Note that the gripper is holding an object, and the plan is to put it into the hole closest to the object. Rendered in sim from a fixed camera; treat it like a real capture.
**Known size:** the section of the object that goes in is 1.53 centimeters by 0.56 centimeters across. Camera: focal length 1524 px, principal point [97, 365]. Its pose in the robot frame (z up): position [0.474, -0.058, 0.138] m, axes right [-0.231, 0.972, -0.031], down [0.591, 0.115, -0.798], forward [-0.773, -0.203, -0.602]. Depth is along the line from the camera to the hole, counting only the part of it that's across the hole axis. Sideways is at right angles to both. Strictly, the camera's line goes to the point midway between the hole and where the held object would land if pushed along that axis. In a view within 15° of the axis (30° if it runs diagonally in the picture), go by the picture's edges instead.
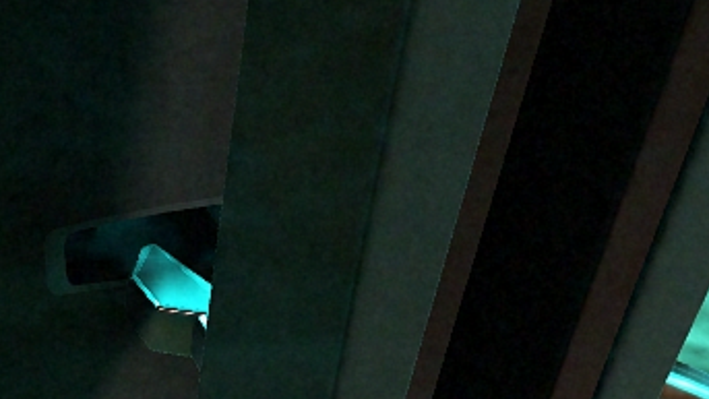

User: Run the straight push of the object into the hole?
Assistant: No. Twist the object 7° anticlockwise, as seen from its back end. Shift the object 0.0023 m to the left and 0.0033 m nearer to the camera. Then push it straight in.

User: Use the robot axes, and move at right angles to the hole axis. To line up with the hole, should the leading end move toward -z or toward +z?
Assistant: +z

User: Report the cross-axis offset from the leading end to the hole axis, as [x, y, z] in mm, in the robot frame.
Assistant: [1.7, -3.1, 2.0]

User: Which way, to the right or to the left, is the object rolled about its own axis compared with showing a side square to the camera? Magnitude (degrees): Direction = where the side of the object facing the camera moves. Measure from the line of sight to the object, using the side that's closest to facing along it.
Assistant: 33° right

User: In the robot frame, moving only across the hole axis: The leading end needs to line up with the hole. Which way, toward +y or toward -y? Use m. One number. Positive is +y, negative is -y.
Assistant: -0.0031

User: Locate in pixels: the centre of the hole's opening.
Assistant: [148, 245]

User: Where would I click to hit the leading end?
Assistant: [186, 260]

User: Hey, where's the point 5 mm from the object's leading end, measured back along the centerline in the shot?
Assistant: [203, 288]

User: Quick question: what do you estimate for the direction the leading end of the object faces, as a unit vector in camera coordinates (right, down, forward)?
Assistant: [-0.26, -0.56, 0.78]

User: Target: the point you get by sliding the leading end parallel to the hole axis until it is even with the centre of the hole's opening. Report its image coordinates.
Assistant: [184, 257]

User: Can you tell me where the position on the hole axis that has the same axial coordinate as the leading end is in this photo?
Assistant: [150, 248]
